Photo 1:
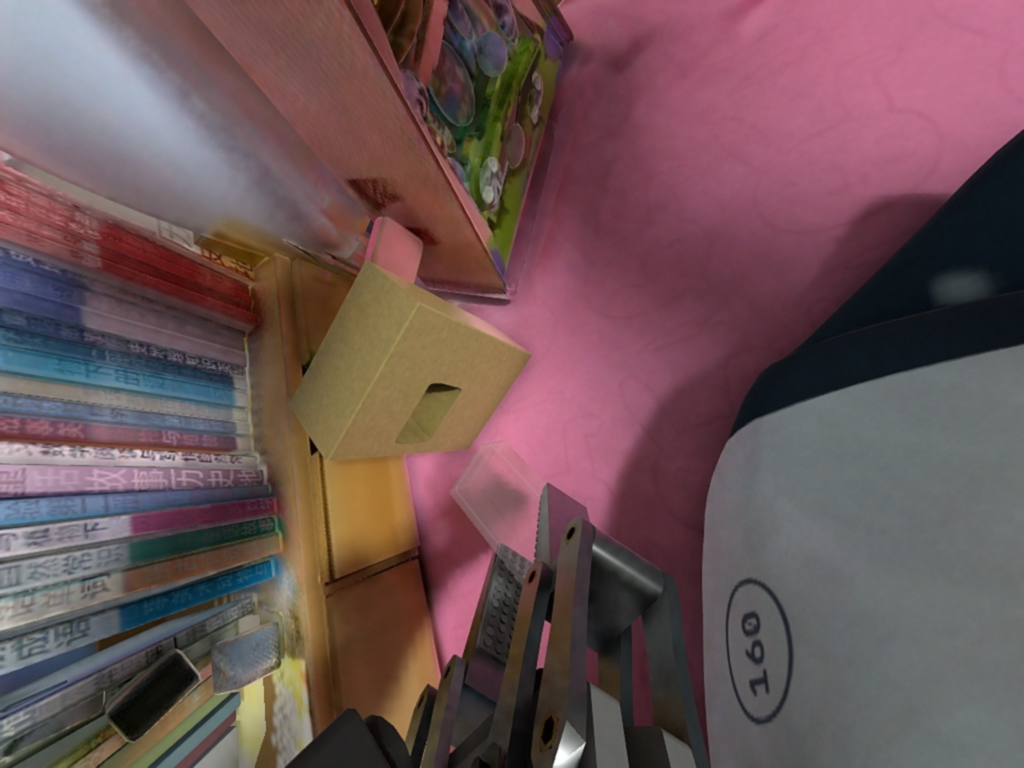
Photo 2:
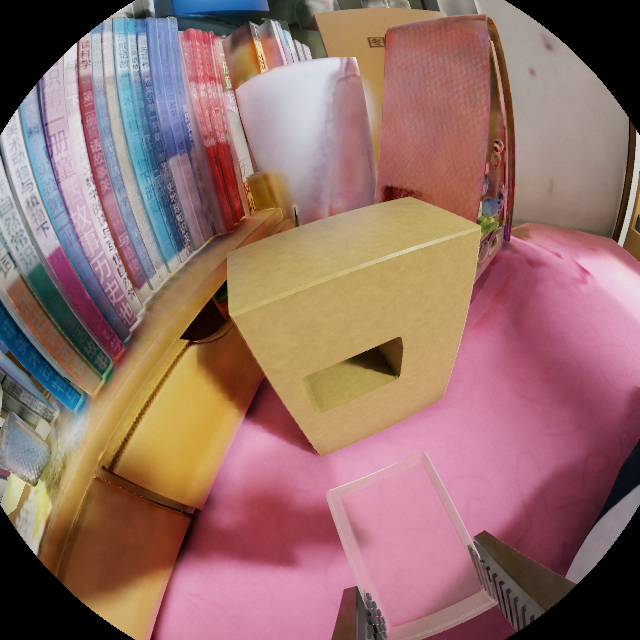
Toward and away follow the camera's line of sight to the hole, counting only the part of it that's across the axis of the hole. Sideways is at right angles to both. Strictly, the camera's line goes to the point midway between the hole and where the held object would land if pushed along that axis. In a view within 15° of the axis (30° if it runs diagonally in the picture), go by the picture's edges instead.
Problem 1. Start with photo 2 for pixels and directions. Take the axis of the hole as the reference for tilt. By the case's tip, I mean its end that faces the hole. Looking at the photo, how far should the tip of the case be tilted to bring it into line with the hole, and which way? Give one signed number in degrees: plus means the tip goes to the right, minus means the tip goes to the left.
-3.0°

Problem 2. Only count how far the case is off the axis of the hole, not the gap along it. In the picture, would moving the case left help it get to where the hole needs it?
No

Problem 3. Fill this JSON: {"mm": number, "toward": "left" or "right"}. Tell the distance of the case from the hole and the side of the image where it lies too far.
{"mm": 9.7, "toward": "left"}

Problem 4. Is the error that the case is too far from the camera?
Yes
